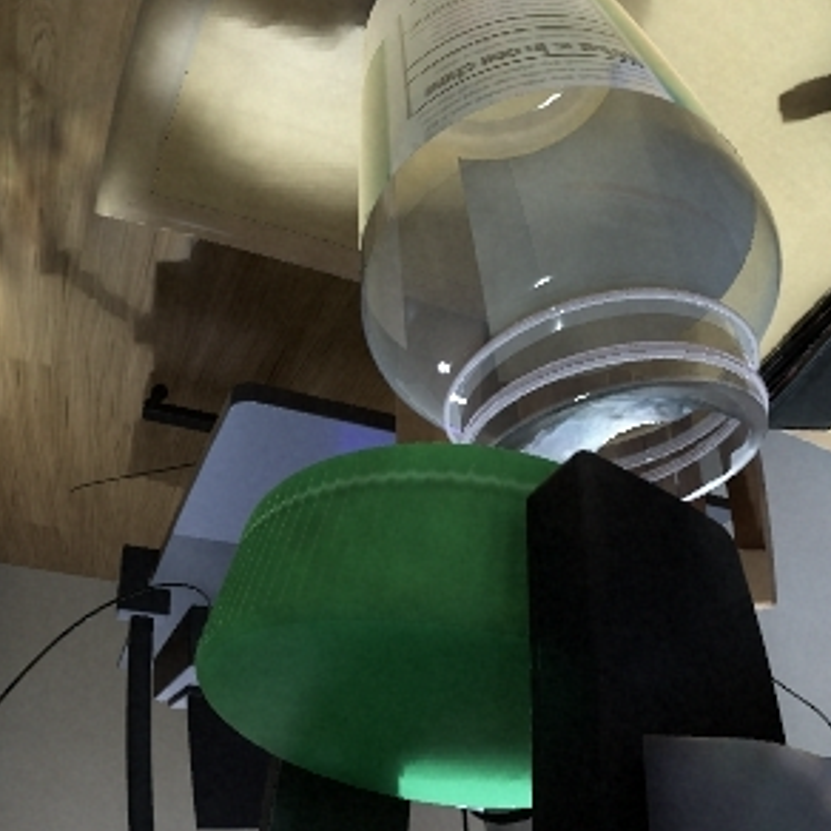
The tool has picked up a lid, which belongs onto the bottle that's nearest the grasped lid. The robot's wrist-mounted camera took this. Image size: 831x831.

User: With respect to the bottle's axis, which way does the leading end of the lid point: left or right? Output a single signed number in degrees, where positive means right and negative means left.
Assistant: +8
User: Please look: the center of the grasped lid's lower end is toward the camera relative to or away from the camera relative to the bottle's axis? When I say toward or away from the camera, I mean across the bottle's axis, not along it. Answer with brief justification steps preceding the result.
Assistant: Leading end at (461, 609), bottle at (623, 469)
Gap along the axis ≈ 20.5 mm
Pushed straight on, it lands at (446, 469)
Its miss has a component of 32.7 px toward the camera
Scale that way ≈ 2.92 px/mm
Offset = 32.7 / 2.92 = 11.2 mm
Answer: Toward
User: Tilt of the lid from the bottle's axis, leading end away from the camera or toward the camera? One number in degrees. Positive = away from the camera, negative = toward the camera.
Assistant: +20
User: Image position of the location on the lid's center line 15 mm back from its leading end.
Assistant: (448, 715)
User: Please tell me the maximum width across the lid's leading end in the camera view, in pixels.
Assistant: 452 px
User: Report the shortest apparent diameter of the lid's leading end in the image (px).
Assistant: 257 px
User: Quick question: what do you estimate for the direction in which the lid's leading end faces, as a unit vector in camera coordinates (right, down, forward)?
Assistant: [0.11, -0.68, 0.73]
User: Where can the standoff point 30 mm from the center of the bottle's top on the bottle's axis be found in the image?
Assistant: (665, 658)
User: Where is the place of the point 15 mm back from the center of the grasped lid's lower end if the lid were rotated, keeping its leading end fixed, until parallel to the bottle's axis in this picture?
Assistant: (474, 724)
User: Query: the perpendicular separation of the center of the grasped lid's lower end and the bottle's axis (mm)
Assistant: 28.3 mm
